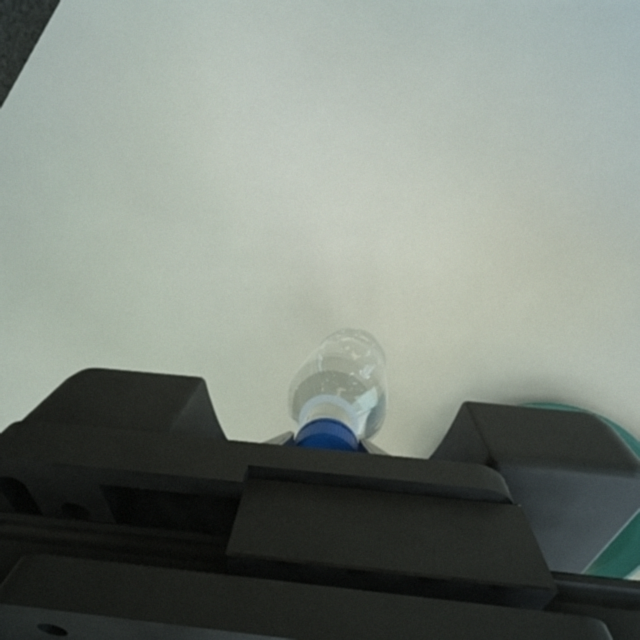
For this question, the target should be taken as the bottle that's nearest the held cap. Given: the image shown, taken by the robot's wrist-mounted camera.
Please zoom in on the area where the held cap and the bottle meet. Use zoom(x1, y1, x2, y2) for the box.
zoom(270, 390, 390, 510)
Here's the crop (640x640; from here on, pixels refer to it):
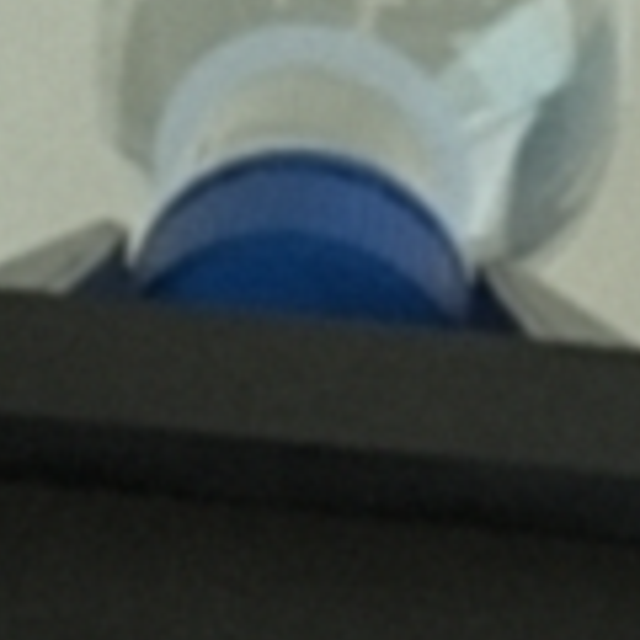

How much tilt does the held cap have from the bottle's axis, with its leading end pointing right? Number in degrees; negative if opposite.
-5

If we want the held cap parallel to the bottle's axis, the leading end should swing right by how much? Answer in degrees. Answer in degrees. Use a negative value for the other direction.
5

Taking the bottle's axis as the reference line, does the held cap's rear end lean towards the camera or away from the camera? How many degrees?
towards, 2°

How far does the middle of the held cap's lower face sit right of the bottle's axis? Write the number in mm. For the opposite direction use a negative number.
2.9

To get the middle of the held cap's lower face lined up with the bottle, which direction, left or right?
left
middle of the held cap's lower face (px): (300, 311)
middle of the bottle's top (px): (289, 242)
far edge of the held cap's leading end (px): (249, 461)
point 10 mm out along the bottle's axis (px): (268, 299)
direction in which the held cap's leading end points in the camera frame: [0.09, -0.17, 0.98]
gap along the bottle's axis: 10.2 mm
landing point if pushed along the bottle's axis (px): (320, 251)
